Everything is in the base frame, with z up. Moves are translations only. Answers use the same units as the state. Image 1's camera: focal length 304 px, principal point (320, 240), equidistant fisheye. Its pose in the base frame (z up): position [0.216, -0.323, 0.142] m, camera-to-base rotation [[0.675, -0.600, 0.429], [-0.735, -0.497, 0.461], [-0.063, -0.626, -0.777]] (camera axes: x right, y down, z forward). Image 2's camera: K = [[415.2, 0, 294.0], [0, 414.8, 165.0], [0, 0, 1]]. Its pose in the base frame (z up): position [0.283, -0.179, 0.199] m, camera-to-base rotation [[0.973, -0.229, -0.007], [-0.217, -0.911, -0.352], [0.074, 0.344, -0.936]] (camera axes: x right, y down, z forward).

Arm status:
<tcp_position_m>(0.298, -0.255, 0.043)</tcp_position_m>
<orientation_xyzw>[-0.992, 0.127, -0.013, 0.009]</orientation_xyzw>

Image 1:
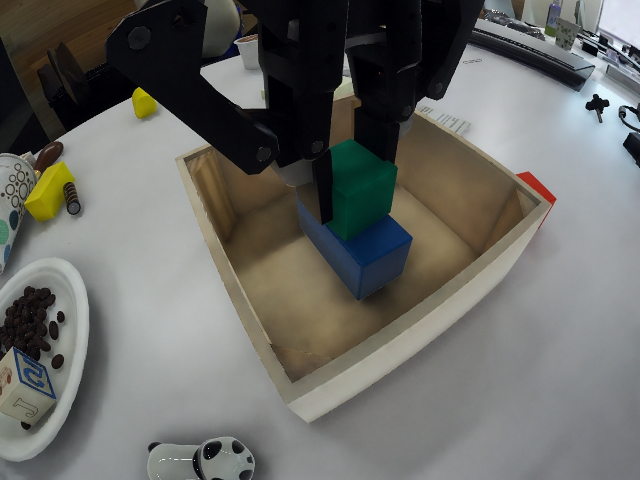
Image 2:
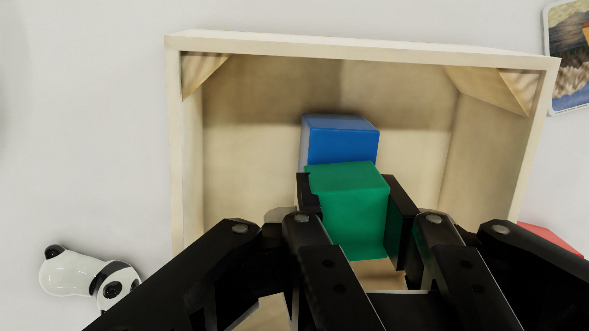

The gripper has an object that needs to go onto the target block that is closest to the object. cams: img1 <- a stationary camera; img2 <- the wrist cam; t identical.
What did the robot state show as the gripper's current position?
(0.298, -0.255, 0.043)
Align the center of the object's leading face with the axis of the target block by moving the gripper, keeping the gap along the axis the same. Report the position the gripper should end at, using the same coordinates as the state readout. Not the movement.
(0.298, -0.256, 0.043)
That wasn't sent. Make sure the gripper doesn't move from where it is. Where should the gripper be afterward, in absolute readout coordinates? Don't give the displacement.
(0.298, -0.255, 0.043)
